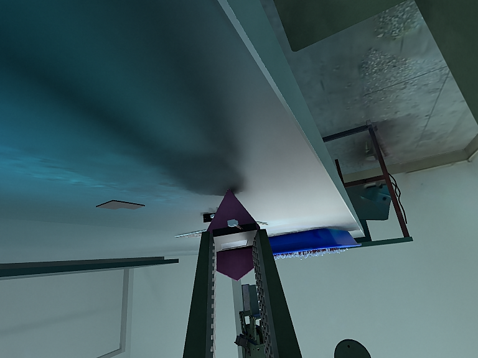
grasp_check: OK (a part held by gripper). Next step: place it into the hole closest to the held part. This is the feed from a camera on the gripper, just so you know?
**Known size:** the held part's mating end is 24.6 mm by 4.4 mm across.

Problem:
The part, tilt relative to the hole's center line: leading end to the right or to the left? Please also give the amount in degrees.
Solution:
left, 6 degrees
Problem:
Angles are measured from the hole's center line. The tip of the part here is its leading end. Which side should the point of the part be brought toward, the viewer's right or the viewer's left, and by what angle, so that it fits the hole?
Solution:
The viewer's right, 6°
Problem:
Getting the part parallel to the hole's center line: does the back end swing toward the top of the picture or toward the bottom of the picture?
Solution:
down
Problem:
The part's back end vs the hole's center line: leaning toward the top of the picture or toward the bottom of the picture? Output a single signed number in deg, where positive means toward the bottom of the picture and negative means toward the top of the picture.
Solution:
-12
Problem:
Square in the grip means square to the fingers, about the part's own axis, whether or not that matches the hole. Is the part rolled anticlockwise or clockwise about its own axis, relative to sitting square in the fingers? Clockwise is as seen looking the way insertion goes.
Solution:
anticlockwise
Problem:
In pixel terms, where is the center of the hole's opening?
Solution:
(234, 246)
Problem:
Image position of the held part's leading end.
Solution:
(233, 245)
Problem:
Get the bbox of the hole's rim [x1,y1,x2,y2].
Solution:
[215, 239, 253, 252]
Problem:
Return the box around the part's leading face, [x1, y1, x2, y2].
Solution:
[214, 238, 252, 251]
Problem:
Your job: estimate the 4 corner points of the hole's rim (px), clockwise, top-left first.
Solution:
(215, 244), (252, 239), (253, 248), (215, 252)
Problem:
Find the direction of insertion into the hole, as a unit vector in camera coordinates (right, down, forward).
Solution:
[0.06, 0.33, 0.94]
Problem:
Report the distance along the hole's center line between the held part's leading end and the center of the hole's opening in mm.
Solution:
Hard to tell when looking along the axis: about 2 to 20 mm. A side view would settle it.
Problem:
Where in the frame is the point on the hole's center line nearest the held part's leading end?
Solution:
(233, 245)
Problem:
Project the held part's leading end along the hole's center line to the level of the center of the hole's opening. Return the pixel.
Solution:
(234, 245)
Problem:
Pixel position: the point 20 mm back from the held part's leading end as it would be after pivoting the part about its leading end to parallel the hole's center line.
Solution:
(230, 243)
